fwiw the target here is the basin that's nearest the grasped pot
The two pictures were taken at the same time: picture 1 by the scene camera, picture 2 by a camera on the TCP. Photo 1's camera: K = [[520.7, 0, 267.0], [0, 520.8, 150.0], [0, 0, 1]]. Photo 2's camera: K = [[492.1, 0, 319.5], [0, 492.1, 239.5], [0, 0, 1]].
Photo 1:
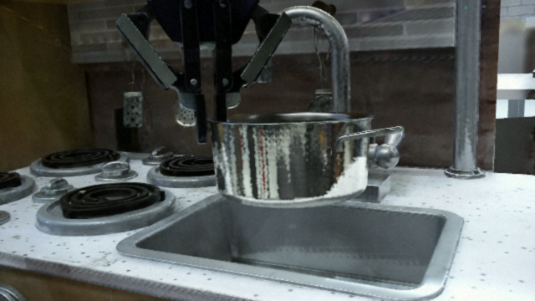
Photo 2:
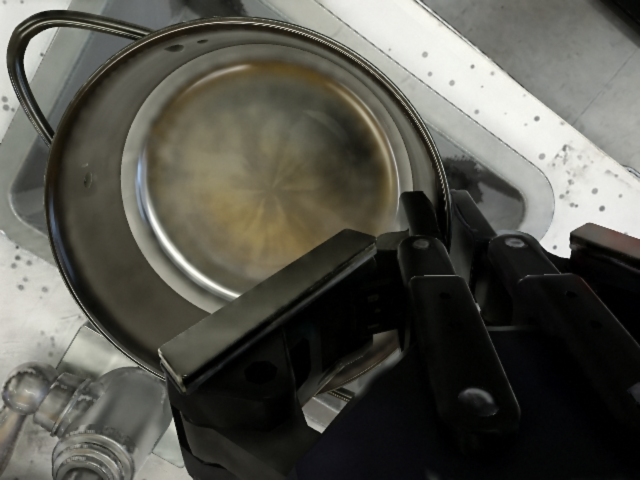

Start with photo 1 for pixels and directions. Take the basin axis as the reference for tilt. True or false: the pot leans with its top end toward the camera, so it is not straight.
False

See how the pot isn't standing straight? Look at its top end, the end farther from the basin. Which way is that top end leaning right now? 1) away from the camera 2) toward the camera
1

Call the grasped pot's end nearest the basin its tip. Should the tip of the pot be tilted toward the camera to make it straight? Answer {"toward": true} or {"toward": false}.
{"toward": false}

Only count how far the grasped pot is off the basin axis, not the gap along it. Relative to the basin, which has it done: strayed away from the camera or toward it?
toward

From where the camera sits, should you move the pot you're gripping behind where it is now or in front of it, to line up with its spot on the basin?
Behind

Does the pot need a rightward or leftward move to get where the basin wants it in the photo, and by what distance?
Rightward, 2.6 mm
